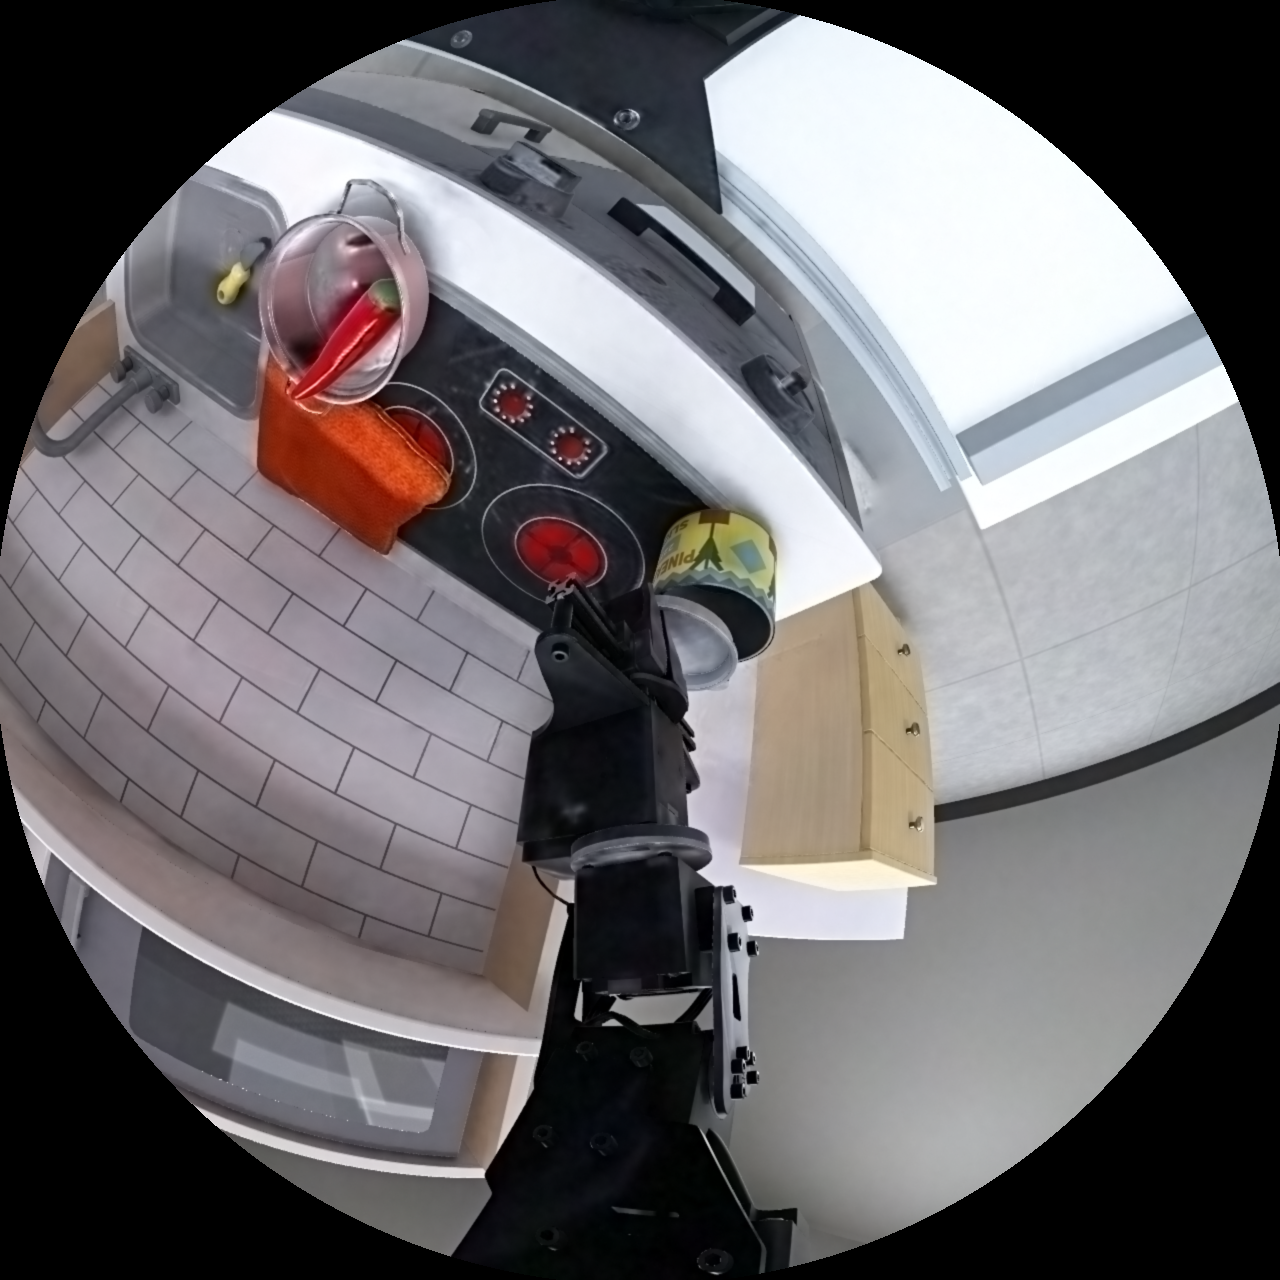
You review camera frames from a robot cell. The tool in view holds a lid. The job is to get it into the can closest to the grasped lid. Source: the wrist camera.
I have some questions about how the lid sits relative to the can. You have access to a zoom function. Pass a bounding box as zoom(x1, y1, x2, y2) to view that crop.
zoom(540, 420, 890, 770)
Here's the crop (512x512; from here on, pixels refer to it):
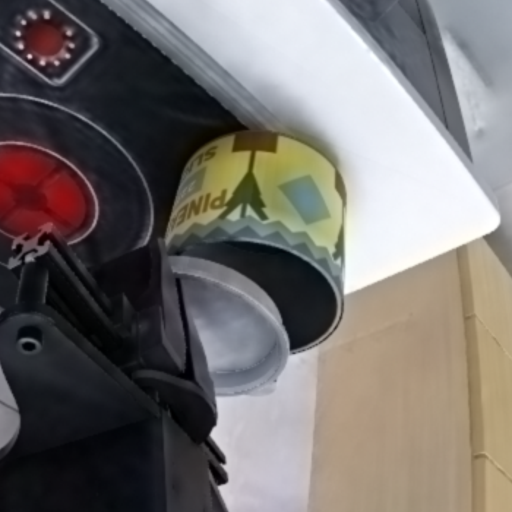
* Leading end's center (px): (195, 317)
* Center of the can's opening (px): (246, 303)
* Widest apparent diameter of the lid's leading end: 177 px
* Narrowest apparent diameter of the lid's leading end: 107 px
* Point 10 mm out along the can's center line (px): (242, 328)
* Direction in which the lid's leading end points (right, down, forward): [0.27, -0.77, 0.58]
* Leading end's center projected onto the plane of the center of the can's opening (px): (198, 303)
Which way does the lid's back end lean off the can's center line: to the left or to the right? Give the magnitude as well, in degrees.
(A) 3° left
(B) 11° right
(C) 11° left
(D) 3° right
A
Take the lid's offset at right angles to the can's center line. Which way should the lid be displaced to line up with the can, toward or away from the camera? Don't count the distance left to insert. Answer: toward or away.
toward
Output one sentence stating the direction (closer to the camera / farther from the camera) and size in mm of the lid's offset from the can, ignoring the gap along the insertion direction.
The lid is 5 mm farther from the camera.
